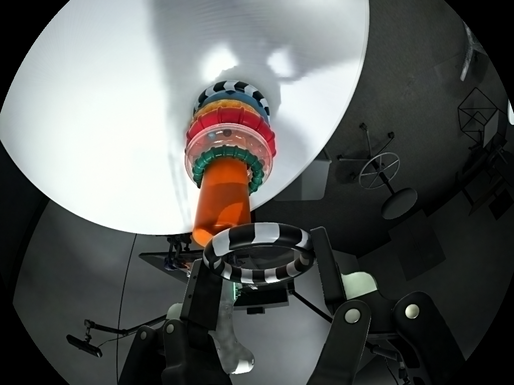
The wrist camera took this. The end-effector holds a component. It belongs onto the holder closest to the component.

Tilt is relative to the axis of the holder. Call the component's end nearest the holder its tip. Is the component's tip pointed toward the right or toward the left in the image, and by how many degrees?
Toward the right, 2°
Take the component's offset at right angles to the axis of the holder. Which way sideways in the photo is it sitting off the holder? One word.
right
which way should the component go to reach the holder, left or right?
left
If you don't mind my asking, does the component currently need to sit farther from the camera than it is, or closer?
farther
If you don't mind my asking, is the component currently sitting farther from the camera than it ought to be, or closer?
closer
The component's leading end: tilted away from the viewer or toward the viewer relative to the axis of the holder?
away
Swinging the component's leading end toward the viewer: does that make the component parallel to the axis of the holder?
yes
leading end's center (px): (260, 252)
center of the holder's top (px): (222, 240)
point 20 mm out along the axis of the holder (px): (221, 269)
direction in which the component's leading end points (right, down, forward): [-0.04, -0.69, 0.72]
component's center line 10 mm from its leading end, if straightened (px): (261, 269)
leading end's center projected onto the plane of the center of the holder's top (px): (257, 226)
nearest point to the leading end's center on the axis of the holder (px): (221, 263)
